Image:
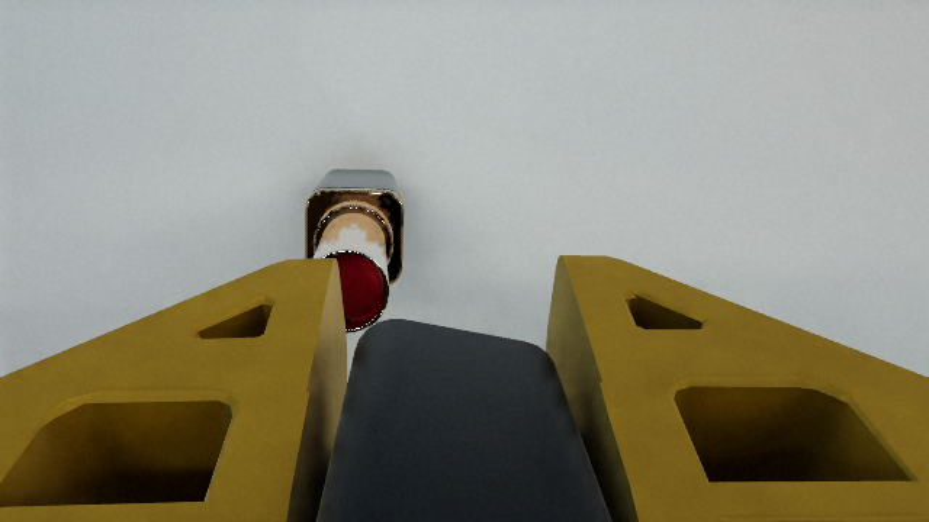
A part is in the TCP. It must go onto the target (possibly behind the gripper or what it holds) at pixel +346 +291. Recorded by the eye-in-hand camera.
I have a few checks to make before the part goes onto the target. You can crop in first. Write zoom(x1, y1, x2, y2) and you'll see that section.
zoom(140, 42, 620, 522)
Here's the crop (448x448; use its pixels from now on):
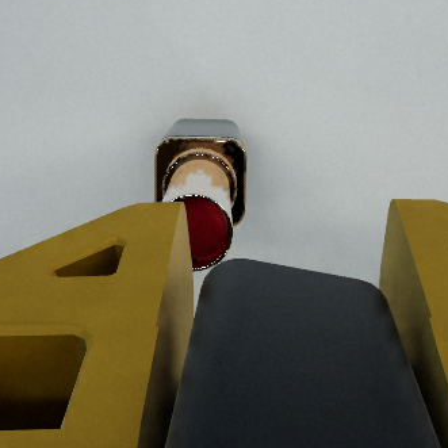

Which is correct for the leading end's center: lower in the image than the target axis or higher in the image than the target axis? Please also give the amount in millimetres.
Lower, 3 mm

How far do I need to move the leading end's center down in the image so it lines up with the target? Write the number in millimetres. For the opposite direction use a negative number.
-3

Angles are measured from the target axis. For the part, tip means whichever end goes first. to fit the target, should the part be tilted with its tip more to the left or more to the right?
left

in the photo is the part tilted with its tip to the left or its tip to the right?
right

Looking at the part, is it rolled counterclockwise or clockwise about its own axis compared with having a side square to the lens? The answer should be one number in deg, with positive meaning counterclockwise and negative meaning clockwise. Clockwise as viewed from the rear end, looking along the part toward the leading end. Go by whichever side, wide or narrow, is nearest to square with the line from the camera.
-13

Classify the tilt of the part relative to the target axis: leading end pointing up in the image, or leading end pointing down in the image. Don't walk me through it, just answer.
Up

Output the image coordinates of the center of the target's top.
(192, 233)

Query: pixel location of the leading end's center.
(284, 356)

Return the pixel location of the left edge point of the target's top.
(151, 234)

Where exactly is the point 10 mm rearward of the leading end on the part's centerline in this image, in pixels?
(287, 424)

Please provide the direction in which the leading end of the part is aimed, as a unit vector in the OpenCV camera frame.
[-0.04, -0.27, 0.96]

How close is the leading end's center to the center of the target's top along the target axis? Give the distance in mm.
Can't tell exactly when looking along the axis: probably 29 to 40 mm. A look from the side would settle it.

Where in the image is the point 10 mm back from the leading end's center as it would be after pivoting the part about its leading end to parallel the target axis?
(296, 410)

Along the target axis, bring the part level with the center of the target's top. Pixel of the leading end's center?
(263, 260)

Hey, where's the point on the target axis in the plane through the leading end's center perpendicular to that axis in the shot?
(179, 317)
